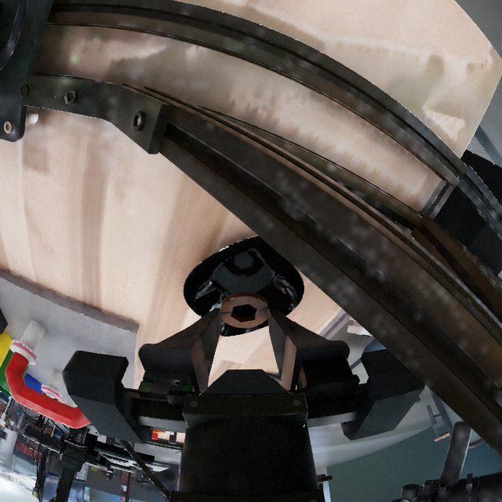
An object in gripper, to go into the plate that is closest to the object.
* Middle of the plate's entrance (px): (243, 295)
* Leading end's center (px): (244, 308)
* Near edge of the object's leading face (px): (244, 291)
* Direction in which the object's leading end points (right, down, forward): [-0.03, -0.59, 0.81]
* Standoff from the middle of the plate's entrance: 6.6 mm
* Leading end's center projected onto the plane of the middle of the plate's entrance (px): (244, 302)
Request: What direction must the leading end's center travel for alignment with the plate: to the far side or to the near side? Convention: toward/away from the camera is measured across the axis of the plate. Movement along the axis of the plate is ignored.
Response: Near side
